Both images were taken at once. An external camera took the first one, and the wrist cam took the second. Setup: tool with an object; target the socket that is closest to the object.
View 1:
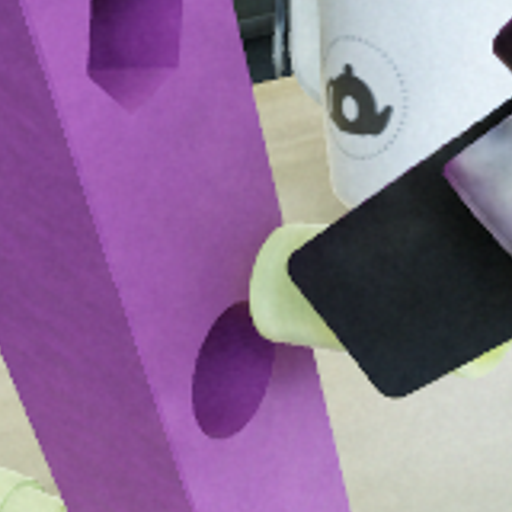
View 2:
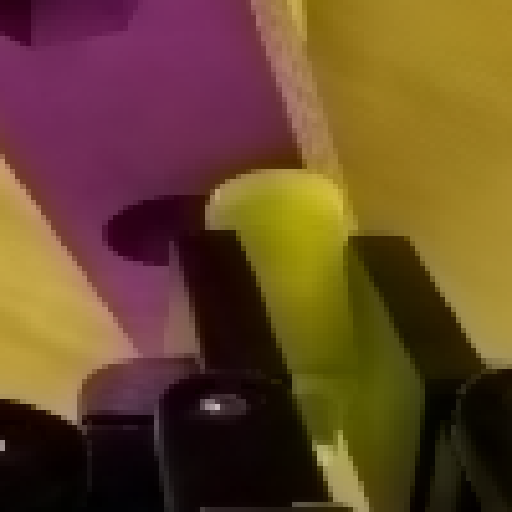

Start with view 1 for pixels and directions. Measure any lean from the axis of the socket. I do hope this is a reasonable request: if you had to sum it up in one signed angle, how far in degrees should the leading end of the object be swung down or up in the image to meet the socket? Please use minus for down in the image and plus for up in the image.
+2°
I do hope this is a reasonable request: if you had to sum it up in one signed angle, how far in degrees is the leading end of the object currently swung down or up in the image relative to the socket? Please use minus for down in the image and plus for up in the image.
-2°
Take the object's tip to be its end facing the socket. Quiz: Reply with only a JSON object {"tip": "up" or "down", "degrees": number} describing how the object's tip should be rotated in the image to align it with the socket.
{"tip": "up", "degrees": 2}
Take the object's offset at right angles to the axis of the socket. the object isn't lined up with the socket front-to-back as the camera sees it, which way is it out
back, away from the camera
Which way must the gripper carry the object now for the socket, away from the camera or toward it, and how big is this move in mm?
Toward the camera, 5 mm.
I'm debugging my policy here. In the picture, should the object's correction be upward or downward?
Downward
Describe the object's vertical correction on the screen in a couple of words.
Move it down
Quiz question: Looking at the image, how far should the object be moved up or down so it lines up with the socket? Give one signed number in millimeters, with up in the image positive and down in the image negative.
-13 mm
